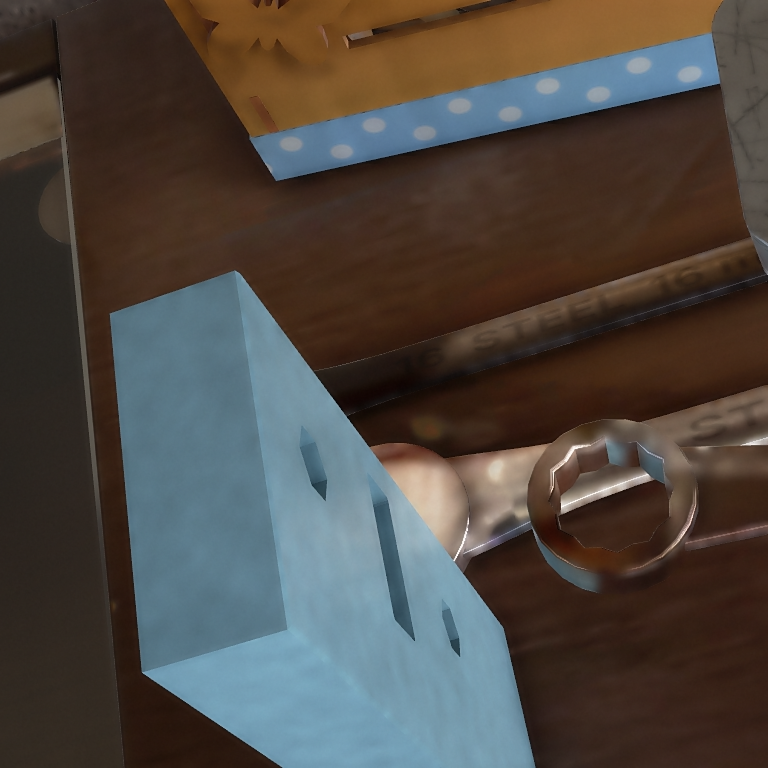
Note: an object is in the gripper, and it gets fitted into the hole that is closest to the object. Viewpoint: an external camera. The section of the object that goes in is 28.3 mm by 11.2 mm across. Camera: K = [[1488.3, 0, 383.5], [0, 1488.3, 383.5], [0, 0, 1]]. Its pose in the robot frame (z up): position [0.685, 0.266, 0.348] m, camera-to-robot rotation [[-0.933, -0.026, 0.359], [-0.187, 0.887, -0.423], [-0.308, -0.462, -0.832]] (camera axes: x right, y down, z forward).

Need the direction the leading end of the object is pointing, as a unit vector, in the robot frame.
[0.97, 0.22, 0.10]

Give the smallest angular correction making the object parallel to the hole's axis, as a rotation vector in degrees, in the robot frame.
[-2, 5, 9]

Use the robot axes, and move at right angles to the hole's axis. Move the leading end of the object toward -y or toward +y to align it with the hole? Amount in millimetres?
-y, 0.8 mm

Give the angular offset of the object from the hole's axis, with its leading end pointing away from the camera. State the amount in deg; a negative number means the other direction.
-1.4

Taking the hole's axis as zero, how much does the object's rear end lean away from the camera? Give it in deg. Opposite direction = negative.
1.4

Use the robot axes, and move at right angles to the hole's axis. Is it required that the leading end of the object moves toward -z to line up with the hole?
yes

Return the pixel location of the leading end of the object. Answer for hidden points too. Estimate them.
(529, 515)

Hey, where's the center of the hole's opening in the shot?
(390, 555)

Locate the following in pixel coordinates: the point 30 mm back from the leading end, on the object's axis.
(699, 496)

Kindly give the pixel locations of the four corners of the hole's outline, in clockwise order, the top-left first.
(366, 470), (387, 498), (415, 642), (394, 619)

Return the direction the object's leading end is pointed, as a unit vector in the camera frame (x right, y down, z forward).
[-0.98, 0.13, 0.17]

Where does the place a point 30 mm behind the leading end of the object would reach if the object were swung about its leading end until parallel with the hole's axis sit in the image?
(693, 466)

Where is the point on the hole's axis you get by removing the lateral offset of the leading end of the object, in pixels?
(530, 513)
